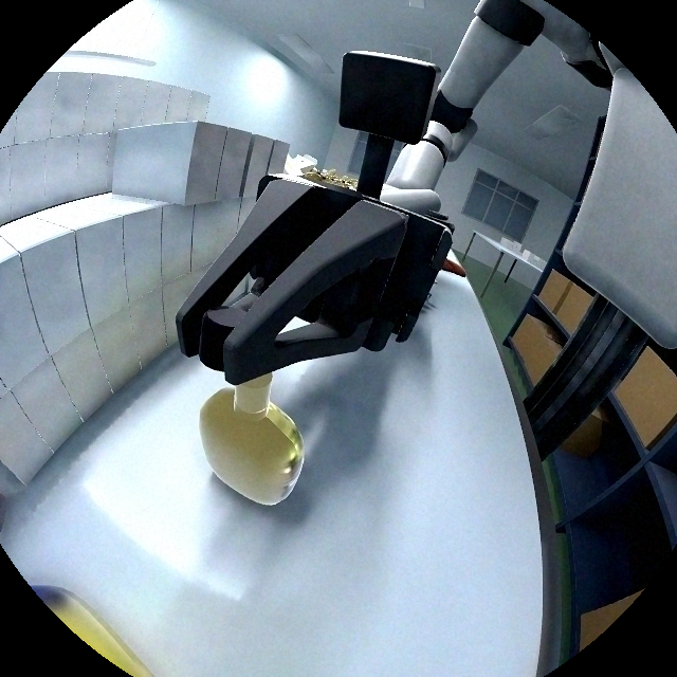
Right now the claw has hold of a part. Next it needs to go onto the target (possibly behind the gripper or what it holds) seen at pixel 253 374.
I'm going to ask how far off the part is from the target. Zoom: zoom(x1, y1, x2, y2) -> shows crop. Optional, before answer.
zoom(120, 270, 300, 450)
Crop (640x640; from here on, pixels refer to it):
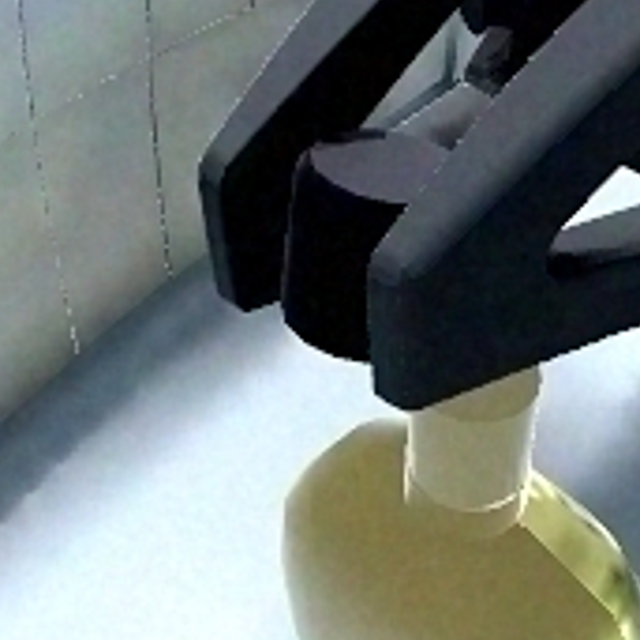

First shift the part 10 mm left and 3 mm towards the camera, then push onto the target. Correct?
Not yet. That move goes the wrong way. Tilt the part's rear end 6 degrees left and 9 degrees towards the camera, pivoting on its leading end. Shift the part 10 mm right and 3 mm towards the camera. Then push it straight on.

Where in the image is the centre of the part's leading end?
(367, 315)

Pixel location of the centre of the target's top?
(475, 372)

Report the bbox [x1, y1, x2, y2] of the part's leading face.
[278, 268, 453, 370]

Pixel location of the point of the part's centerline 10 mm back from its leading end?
(383, 209)

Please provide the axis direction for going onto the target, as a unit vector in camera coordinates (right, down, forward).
[-0.27, 0.79, 0.55]

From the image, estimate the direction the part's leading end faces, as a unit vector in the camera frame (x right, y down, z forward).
[-0.33, 0.86, 0.39]

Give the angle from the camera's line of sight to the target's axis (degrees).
46

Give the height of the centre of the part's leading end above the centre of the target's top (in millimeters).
3

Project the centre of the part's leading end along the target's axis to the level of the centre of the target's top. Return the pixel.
(367, 345)
